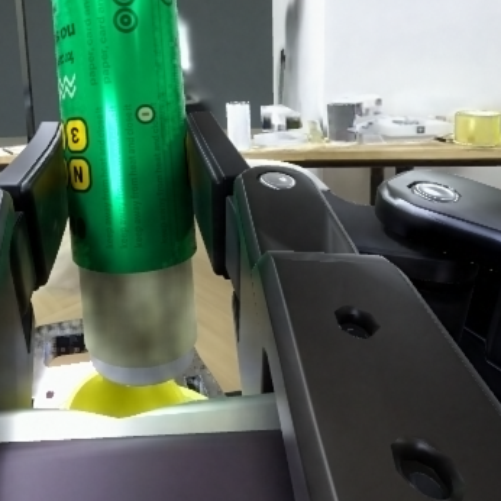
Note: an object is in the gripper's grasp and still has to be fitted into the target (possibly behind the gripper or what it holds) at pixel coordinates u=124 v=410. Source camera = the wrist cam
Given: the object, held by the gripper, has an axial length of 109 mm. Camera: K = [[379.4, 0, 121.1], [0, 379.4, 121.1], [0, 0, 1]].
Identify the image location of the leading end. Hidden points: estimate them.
(142, 353)
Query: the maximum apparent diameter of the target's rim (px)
114
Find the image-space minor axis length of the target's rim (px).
100
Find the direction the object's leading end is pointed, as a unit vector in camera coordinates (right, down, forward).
[0.08, 1.00, -0.02]
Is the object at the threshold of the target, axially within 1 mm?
no
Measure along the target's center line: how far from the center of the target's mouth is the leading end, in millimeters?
15.1 mm
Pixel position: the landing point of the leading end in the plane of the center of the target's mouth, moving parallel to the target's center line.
(146, 409)
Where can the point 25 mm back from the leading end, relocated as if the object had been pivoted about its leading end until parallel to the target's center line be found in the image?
(135, 254)
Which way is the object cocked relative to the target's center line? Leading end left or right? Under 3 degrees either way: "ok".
ok
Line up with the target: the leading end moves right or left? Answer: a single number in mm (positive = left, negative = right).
5.3
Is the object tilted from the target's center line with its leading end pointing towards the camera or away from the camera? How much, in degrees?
9 degrees towards
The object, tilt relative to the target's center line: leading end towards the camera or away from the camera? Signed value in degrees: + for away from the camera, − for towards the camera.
-9
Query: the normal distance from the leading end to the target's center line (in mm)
5.3
